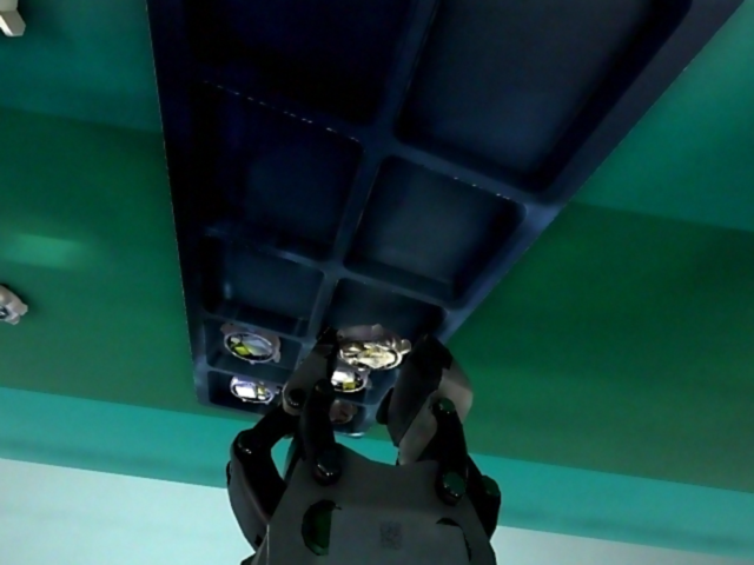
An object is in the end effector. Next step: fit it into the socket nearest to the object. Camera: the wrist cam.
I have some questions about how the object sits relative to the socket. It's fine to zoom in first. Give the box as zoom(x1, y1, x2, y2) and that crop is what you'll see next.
zoom(240, 170, 520, 450)
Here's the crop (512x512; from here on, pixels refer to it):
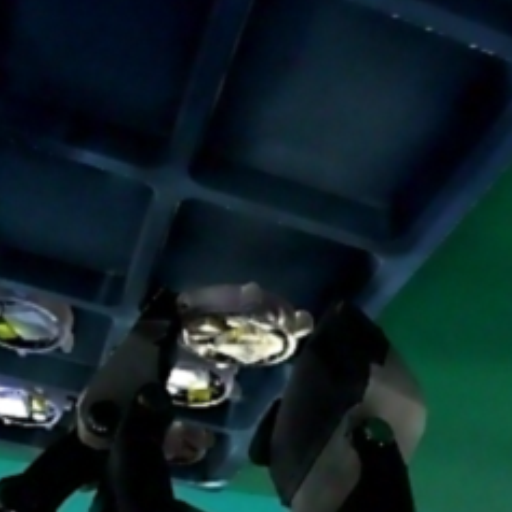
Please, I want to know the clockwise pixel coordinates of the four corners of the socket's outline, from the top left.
x=179, y=193, x=386, y=257, x=304, y=359, x=135, y=314
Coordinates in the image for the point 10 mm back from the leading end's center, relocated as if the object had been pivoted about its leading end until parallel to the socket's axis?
x=235, y=340
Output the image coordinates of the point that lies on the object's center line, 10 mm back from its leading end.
x=235, y=342
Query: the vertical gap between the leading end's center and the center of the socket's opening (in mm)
10
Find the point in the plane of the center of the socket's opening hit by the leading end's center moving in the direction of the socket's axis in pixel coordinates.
x=242, y=288
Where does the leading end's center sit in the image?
x=239, y=312
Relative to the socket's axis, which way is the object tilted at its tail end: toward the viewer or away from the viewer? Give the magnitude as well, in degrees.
7° away
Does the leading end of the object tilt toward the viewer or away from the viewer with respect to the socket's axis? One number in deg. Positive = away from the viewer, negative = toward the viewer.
-7
